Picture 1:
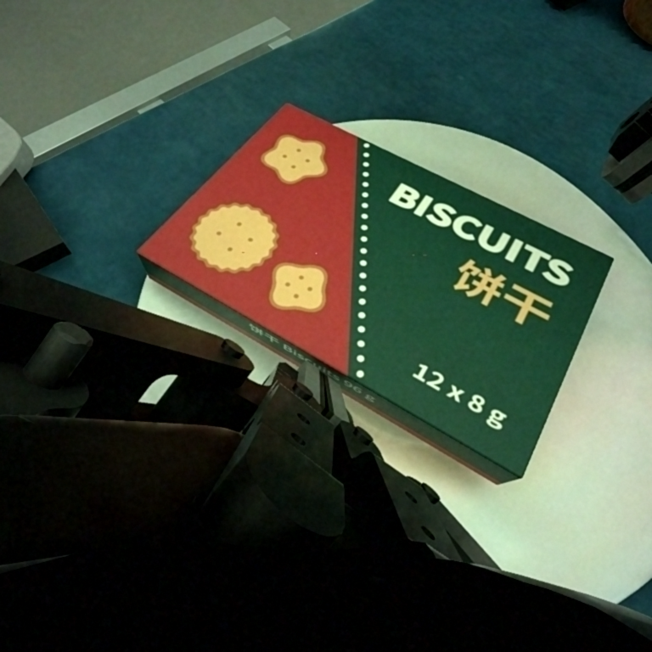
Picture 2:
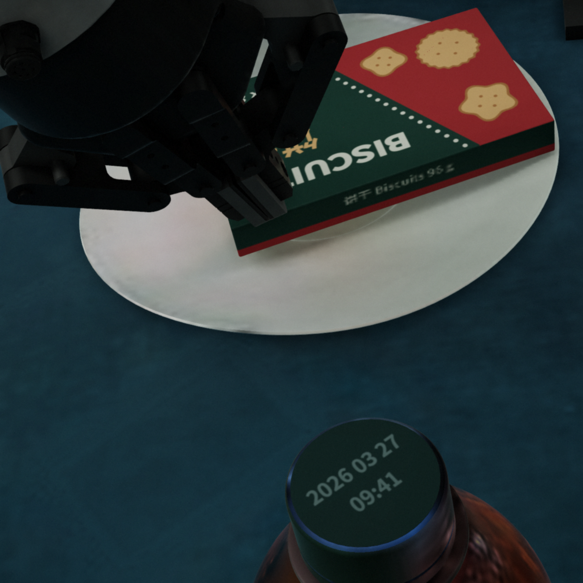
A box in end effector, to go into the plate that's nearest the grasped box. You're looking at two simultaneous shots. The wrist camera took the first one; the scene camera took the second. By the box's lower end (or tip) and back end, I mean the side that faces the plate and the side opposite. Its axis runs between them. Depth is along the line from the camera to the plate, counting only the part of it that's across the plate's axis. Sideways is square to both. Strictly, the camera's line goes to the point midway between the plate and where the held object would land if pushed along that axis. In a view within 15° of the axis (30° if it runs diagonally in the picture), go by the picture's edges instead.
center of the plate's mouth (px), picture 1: [432, 326]
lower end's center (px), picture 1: [379, 280]
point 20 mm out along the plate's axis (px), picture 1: [449, 301]
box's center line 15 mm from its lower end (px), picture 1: [387, 257]
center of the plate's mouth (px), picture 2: [310, 155]
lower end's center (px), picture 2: [367, 139]
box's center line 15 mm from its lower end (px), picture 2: [363, 113]
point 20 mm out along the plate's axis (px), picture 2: [302, 121]
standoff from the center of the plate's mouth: 2.8 mm
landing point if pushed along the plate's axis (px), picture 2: [368, 144]
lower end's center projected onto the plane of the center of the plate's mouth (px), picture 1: [377, 283]

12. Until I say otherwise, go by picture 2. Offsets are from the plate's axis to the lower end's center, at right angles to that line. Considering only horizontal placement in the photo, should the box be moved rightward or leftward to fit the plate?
It should be moved leftward.

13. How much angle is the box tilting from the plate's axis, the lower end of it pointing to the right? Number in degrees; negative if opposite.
-0.3

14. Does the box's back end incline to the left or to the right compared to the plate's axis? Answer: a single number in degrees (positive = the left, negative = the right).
-0.3
